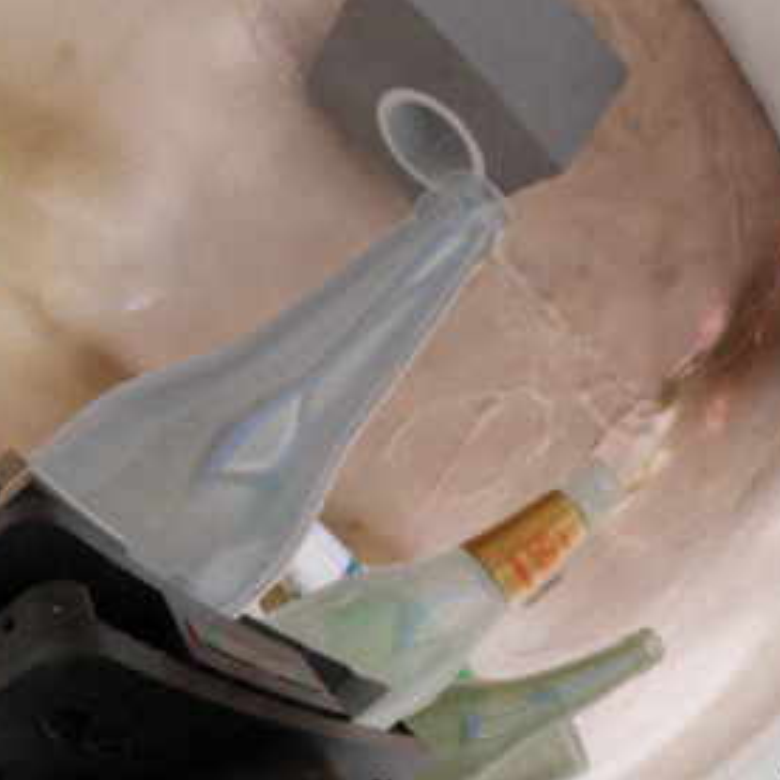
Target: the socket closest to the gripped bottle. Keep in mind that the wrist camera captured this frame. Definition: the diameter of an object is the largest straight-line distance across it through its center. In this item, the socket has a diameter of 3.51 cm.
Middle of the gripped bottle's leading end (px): (479, 200)
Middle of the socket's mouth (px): (428, 145)
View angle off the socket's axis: 58°
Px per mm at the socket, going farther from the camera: 1.7
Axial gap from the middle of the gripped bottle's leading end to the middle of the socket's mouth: 0.1 mm
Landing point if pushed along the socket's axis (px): (479, 199)
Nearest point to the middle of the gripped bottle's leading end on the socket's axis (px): (428, 146)
